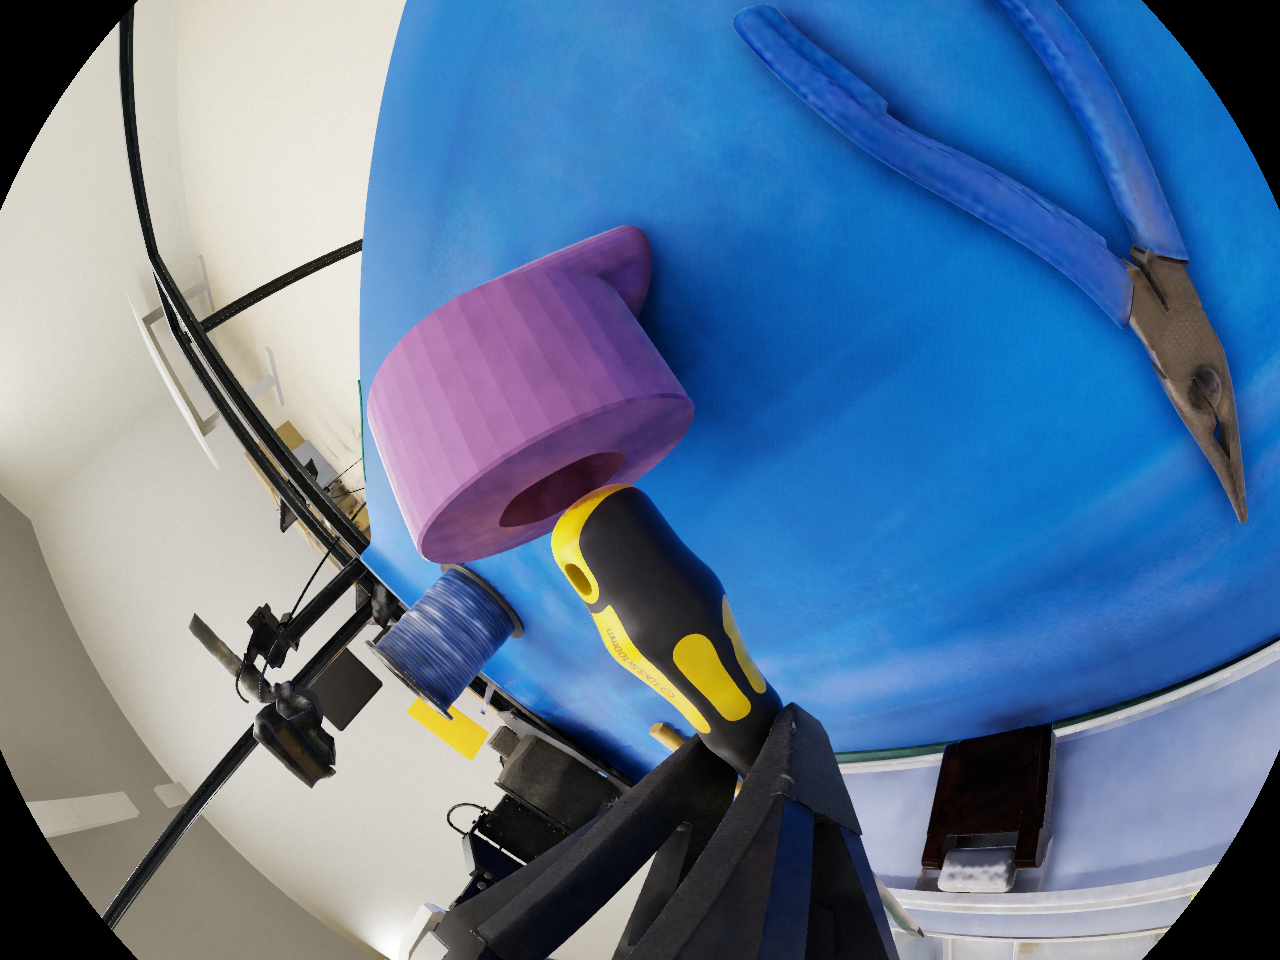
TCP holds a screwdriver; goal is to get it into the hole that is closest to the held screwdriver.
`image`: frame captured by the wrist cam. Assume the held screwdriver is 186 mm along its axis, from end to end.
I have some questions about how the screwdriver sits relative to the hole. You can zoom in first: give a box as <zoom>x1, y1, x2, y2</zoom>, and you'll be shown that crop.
<zoom>280, 270, 890, 880</zoom>
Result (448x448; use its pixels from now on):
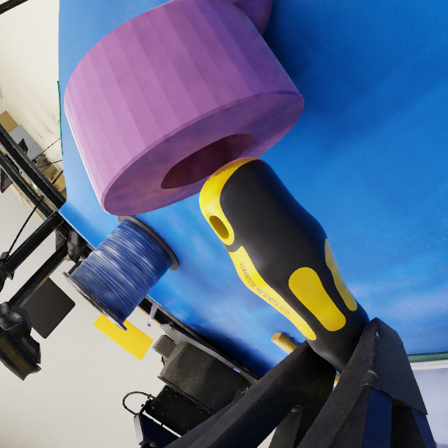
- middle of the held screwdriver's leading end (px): (221, 167)
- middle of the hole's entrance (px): (207, 162)
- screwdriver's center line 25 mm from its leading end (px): (270, 237)
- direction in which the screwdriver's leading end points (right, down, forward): [-0.57, -0.82, 0.07]
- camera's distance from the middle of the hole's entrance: 10.2 cm
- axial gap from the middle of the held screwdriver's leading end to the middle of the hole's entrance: 2.5 mm
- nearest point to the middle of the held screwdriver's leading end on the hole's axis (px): (212, 170)
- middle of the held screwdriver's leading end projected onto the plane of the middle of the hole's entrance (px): (217, 160)
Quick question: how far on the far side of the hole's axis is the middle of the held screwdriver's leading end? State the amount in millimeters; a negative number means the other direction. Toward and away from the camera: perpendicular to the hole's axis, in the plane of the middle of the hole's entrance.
+3.0
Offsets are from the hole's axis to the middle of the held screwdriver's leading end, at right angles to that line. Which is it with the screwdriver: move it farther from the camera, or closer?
Move it closer to the camera, 3.0 mm.
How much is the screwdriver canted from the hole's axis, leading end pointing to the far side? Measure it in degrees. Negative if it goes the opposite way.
-7
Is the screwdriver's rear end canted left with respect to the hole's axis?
no
